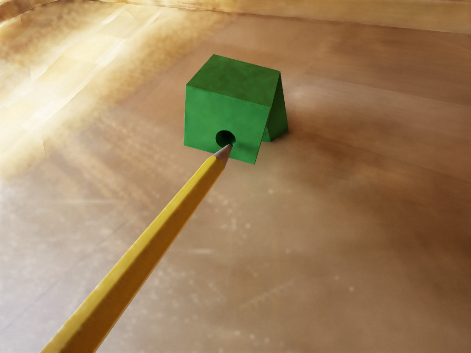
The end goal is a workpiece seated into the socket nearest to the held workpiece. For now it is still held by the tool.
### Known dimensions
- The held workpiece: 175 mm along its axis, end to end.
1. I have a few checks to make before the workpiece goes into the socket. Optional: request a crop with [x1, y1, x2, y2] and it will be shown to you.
[190, 110, 300, 220]
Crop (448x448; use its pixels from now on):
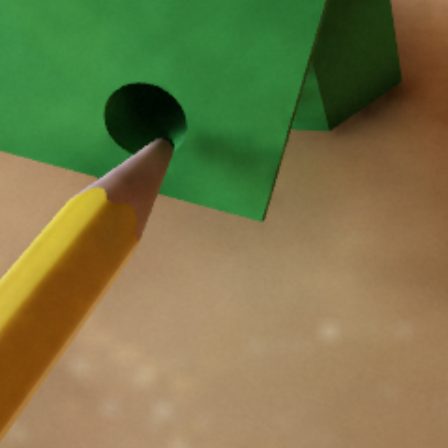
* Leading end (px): [167, 143]
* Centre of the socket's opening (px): [145, 121]
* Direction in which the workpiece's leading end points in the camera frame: [0.33, -0.54, 0.78]
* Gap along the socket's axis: 1.7 mm
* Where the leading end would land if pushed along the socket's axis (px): [171, 133]

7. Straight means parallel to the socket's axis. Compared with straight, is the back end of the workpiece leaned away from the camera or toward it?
Toward the camera

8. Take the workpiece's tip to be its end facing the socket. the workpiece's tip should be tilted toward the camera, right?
yes

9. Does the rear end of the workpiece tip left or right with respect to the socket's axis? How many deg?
Left, 9 degrees

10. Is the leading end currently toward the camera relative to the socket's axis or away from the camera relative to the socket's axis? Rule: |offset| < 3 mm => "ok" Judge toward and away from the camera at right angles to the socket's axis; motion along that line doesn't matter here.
ok
